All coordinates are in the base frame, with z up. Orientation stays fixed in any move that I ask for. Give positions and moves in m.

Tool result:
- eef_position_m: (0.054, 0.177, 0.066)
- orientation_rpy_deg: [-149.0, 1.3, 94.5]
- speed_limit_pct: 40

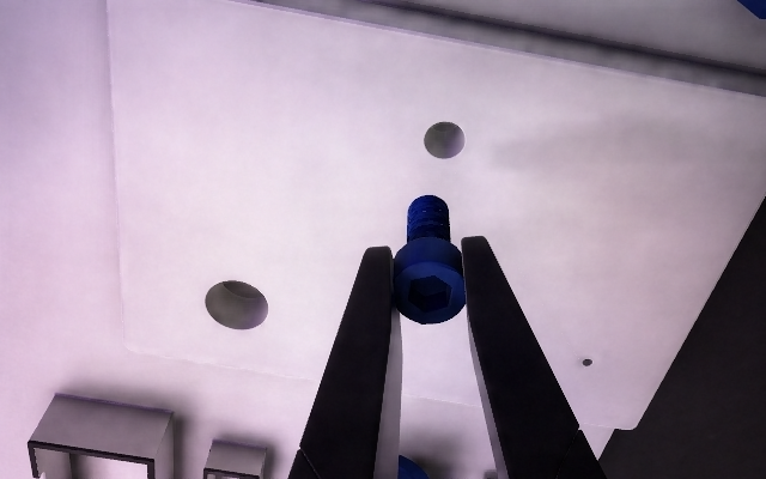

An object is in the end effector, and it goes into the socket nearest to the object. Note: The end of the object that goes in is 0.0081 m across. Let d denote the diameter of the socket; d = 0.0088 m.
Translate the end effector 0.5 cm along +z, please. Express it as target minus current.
(0.000, 0.000, 0.005)
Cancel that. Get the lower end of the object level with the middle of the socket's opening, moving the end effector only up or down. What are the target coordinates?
(0.054, 0.177, 0.040)
